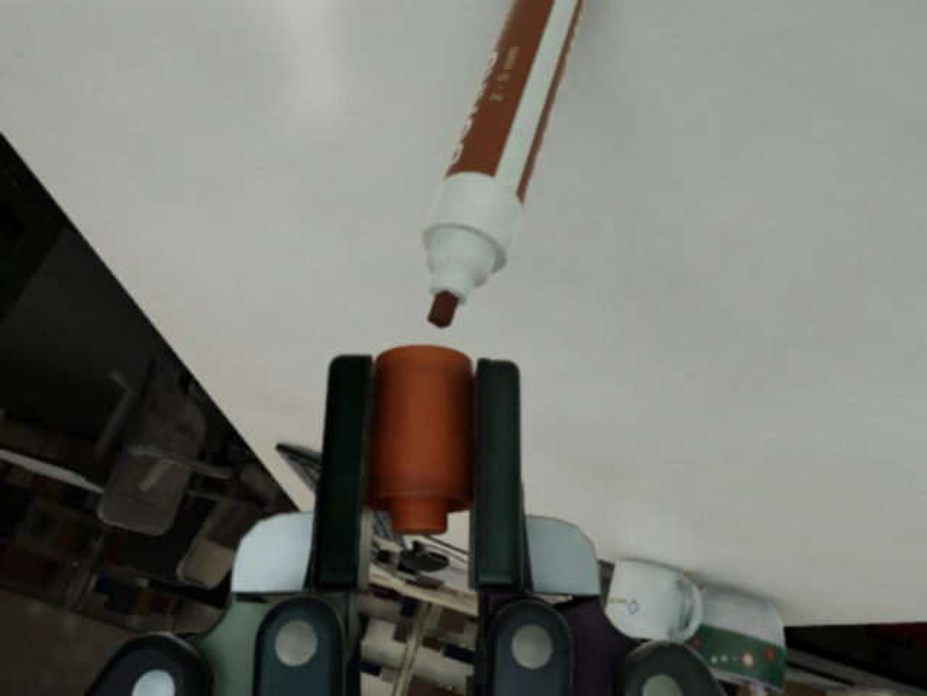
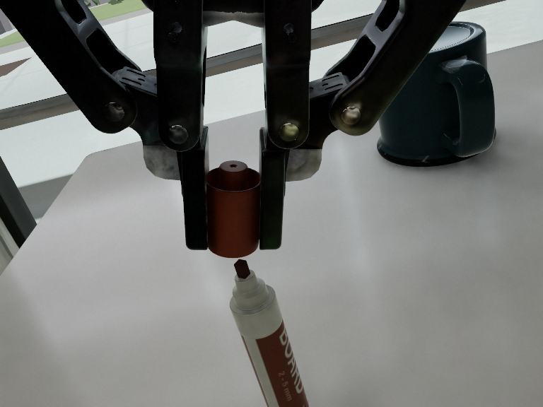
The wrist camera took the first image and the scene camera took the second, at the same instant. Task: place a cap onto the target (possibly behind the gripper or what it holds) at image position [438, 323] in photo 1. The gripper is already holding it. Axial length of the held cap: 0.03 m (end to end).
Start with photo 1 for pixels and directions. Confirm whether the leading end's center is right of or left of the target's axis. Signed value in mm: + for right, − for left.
-0.2

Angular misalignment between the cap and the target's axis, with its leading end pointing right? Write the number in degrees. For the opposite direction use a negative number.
-16.4
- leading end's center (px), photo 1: (423, 363)
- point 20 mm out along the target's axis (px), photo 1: (404, 420)
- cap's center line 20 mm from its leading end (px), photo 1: (421, 471)
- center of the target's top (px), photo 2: (239, 262)
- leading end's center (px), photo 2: (232, 243)
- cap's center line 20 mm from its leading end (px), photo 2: (233, 193)
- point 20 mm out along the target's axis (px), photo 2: (224, 215)
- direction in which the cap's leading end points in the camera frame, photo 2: [-0.04, 0.87, 0.49]
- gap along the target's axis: 8.5 mm
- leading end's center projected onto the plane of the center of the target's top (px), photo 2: (239, 262)
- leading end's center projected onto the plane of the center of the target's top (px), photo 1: (437, 323)

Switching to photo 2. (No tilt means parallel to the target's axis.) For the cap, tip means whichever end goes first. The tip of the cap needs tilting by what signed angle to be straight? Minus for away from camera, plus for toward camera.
+4.4°
